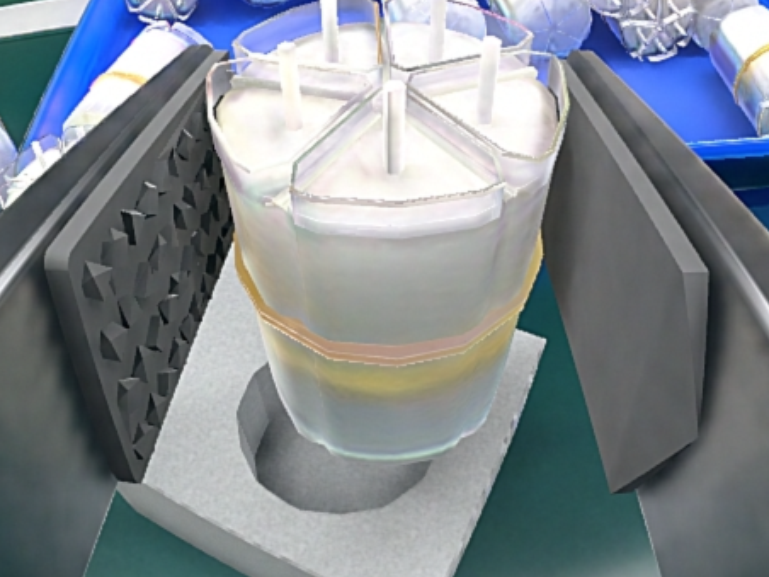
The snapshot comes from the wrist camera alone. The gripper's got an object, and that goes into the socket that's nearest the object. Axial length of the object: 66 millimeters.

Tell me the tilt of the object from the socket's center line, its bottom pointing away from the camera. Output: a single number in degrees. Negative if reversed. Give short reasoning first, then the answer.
If it were straight, the object would be seen about 31° from end-on
It's seen about 31° from end-on
Its top leans 31 - 31 = 0°
Final answer: 0
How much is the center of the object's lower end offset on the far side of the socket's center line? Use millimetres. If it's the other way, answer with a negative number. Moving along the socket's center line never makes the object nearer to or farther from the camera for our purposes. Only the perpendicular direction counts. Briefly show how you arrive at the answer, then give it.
Bottom at (387, 368), socket at (339, 418)
Gap along the axis ≈ 23.4 mm
Pushed straight in, it lands at (387, 428)
Its miss has a component of 12.6 px towards the camera
Scale that way ≈ 4.42 px/mm
Offset = 12.6 / 4.42 = 2.9 mm
Final answer: -2.9
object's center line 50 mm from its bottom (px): (387, 140)
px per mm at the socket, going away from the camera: 4.4
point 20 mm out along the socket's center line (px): (332, 367)
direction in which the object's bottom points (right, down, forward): [0.00, 0.74, 0.67]
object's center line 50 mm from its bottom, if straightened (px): (388, 142)
